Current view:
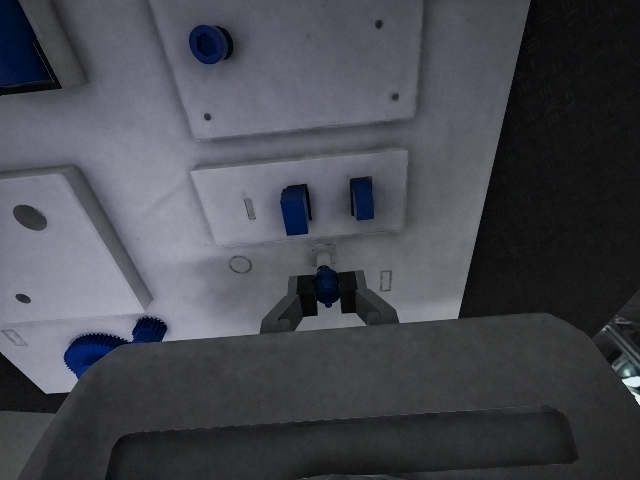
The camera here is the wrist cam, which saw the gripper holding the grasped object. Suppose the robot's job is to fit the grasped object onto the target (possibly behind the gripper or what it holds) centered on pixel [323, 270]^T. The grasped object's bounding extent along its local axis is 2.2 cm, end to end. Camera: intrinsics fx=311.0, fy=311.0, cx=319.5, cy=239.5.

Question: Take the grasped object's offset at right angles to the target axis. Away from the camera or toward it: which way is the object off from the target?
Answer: toward
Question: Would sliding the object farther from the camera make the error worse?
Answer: No
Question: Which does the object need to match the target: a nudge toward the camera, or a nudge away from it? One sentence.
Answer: It needs a nudge away from the camera.
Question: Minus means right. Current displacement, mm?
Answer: -1.7 mm
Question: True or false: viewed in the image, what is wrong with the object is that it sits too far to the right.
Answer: True
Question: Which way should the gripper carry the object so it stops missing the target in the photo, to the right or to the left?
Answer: It should carry it to the left.
